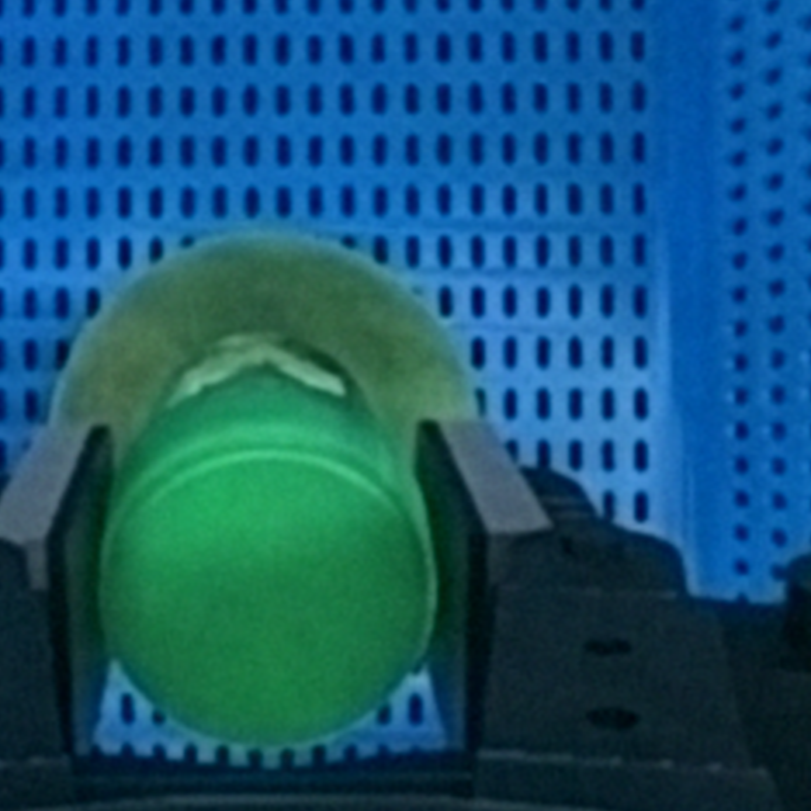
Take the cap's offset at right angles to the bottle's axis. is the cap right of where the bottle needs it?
yes

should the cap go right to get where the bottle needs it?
no

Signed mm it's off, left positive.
-1 mm

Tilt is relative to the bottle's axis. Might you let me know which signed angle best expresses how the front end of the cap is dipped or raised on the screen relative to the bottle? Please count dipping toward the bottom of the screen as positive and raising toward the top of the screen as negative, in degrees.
-16°

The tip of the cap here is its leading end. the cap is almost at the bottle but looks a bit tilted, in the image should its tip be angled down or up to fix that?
its tip should be angled down.

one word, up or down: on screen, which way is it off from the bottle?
down

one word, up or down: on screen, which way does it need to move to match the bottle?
up
